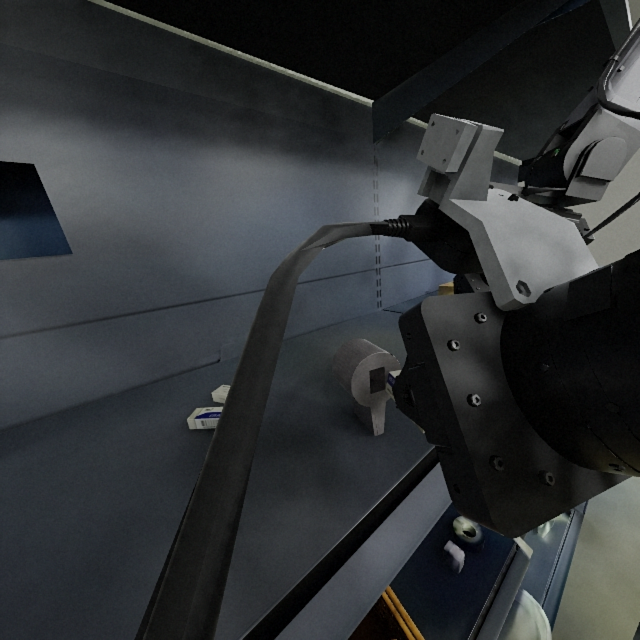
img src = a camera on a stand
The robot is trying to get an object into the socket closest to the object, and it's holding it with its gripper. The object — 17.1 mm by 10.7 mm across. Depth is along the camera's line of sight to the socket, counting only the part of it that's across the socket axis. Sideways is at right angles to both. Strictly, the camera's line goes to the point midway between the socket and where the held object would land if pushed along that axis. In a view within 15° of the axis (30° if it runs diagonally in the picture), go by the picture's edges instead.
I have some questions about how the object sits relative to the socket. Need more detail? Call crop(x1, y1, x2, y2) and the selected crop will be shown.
crop(340, 330, 440, 430)
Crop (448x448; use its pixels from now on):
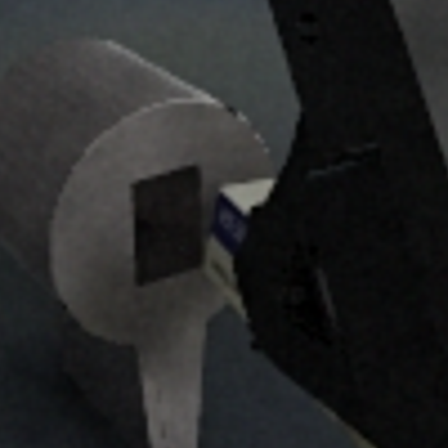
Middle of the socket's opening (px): [167, 225]
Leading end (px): [236, 225]
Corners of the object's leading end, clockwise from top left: [217, 186], [273, 176], [255, 261], [201, 272]
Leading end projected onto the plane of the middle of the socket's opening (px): [221, 214]
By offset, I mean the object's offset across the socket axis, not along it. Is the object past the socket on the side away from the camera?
Yes
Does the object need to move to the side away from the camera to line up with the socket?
No
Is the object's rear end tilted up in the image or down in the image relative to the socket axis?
Down
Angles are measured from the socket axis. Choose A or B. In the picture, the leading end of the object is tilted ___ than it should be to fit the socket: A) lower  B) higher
B
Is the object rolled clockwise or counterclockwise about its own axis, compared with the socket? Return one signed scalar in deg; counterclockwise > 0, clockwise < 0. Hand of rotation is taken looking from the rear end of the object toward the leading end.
-6
